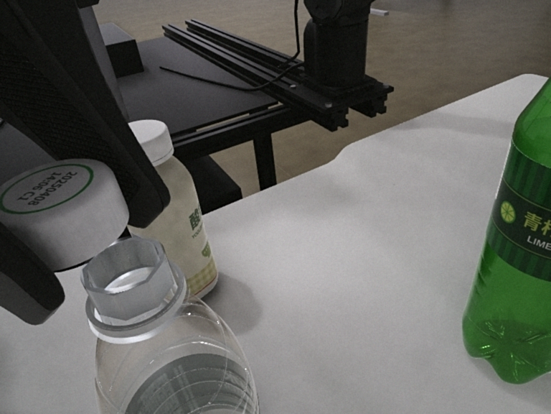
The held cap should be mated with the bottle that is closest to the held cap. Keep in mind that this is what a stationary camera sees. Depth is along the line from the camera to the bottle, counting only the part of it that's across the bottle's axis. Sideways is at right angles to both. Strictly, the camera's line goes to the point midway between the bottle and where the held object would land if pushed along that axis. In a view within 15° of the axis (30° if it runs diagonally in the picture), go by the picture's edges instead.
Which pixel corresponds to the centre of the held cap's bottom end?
[70, 231]
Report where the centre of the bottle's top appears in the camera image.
[123, 262]
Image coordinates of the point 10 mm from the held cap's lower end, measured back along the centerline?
[54, 200]
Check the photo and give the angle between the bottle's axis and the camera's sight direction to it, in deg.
52.2 degrees
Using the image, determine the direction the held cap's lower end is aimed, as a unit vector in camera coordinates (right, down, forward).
[0.10, 0.80, 0.59]
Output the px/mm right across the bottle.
3.5
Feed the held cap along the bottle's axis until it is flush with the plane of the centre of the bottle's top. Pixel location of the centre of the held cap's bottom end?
[95, 277]
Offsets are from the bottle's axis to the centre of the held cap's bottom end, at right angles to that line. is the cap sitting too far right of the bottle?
no
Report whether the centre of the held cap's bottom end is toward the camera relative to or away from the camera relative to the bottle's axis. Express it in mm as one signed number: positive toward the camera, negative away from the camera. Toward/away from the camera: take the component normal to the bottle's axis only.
1.2
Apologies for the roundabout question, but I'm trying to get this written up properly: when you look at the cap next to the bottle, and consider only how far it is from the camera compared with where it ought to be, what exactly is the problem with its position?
It's too close to the camera
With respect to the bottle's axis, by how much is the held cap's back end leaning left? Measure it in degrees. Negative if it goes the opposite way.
0.3
